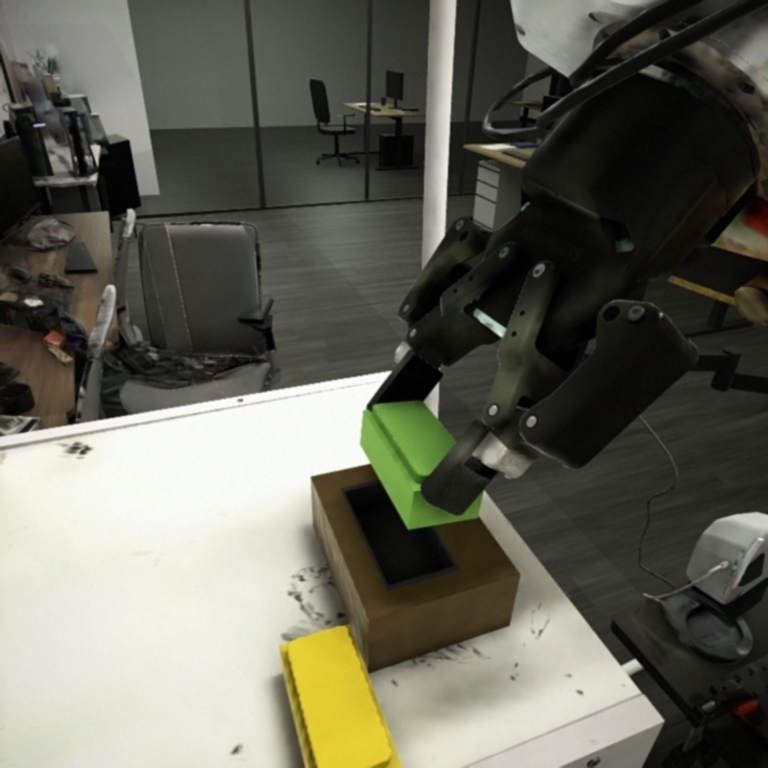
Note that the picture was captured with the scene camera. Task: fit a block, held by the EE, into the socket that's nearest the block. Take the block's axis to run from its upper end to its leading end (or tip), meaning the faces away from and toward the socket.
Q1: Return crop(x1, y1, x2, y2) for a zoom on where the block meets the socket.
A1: crop(310, 390, 570, 650)
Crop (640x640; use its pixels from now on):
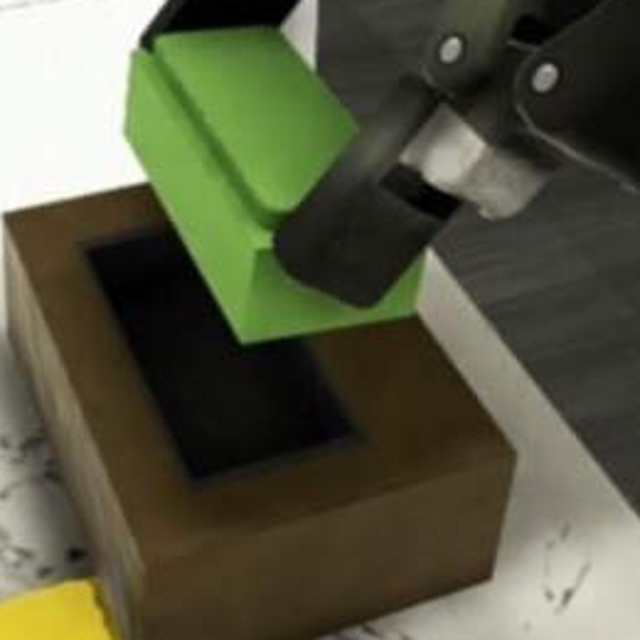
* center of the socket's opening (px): [210, 334]
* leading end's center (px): [256, 217]
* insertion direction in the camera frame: [-0.03, 0.86, 0.51]
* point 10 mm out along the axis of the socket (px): [212, 297]
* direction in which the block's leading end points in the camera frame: [-0.10, 0.89, 0.45]
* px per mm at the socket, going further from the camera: 3.6
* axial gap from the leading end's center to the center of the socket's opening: 34.6 mm
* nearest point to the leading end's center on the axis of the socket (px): [217, 200]
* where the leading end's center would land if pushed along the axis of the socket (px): [247, 352]
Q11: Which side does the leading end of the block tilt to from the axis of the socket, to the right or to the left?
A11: left
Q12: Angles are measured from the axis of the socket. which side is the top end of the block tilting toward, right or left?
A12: right
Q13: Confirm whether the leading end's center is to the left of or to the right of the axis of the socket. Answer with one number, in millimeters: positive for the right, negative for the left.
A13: +7.5
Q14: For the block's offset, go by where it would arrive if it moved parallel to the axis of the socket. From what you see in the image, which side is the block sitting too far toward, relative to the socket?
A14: The right
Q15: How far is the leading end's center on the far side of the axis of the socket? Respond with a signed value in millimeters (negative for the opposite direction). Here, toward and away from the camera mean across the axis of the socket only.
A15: -4.1
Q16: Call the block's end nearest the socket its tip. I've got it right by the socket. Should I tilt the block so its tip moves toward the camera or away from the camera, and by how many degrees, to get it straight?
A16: Tip away from the camera, 5°
